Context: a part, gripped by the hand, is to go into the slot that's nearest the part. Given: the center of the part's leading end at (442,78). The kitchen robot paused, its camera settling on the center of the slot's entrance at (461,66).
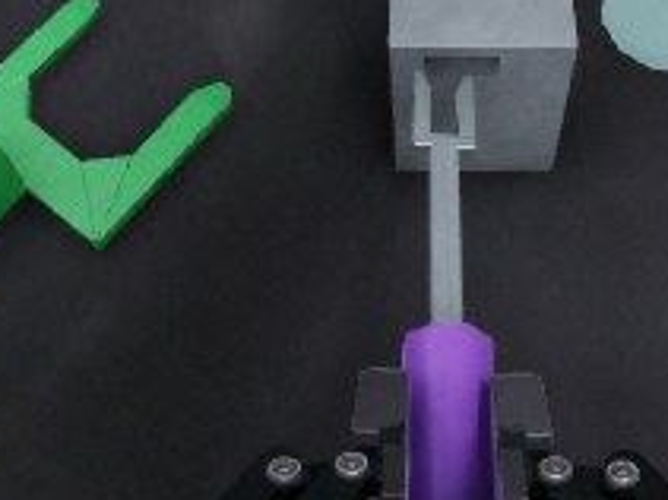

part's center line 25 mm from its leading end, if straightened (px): (443,171)
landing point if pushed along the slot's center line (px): (442,62)

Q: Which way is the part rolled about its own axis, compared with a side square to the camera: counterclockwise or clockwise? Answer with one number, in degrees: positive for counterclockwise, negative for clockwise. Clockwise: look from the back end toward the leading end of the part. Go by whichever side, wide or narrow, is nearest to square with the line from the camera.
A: -8.5

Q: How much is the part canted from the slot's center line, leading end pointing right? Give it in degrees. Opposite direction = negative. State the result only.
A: -0.3

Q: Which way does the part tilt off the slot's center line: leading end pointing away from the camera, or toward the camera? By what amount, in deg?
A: 8.2° away

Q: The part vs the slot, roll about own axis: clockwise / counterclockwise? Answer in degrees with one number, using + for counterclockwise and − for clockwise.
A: -7.5
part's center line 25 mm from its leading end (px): (443,162)
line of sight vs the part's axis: 47.1°
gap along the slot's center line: 0.47 cm
